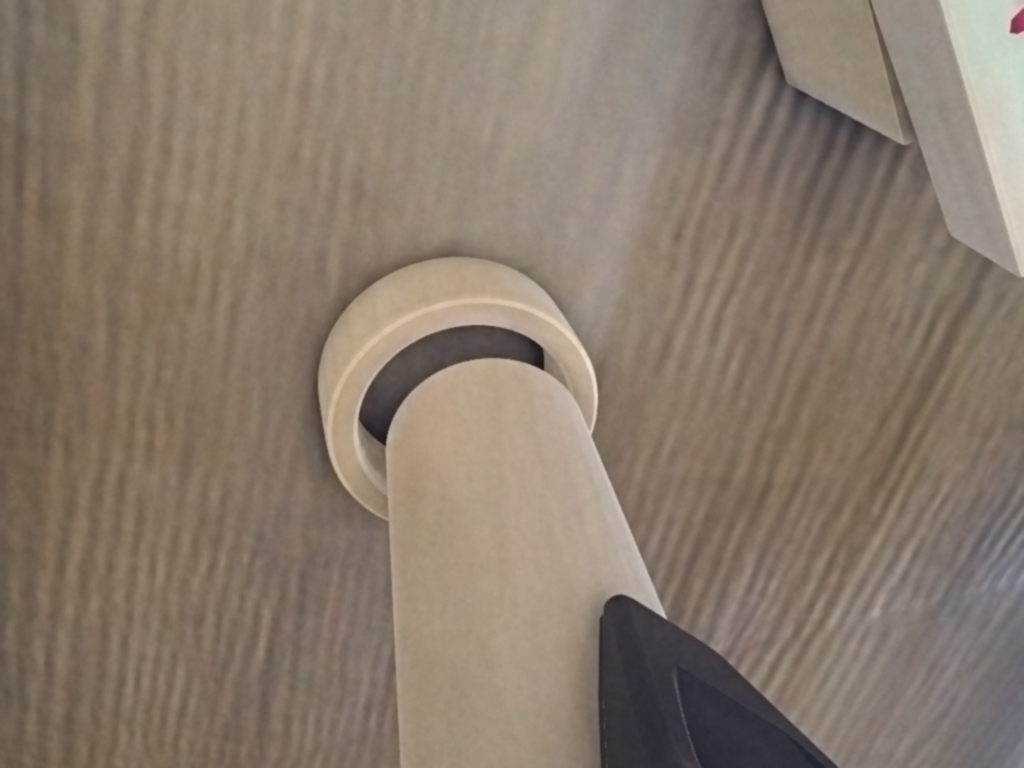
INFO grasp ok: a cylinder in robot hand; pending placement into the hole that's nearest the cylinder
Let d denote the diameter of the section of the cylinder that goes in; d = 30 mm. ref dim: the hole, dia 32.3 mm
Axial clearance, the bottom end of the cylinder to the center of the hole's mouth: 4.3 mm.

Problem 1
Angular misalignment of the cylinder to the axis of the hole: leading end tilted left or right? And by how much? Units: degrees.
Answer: right, 5°

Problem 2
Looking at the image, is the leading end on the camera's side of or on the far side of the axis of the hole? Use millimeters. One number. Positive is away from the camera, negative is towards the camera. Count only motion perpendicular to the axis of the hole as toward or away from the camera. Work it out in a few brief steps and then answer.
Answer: Leading end at (487, 449), hole at (467, 425)
Gap along the axis ≈ 4.3 mm
Pushed straight in, it lands at (480, 433)
Its miss has a component of 12.3 px away from the camera
Scale that way ≈ 5.37 px/mm
Offset = 12.3 / 5.37 = 2.3 mm
Answer: 2.3

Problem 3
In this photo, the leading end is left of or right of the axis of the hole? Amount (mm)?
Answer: right, 1.4 mm

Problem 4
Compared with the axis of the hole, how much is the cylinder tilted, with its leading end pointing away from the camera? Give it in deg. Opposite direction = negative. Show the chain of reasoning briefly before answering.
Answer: If it were straight, the cylinder would be seen about 37° from end-on
It's seen about 31° from end-on
Its tail end leans 37 - 31 = 6° towards the camera, so its leading end points away from the camera
Answer: 6
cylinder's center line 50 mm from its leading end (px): (541, 694)
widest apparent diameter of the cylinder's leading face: 202 px
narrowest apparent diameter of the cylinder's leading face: 172 px
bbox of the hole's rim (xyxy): [356, 325, 573, 513]
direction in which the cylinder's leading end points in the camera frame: [-0.14, -0.45, 0.88]
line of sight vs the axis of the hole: 35°
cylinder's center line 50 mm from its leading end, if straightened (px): (592, 710)
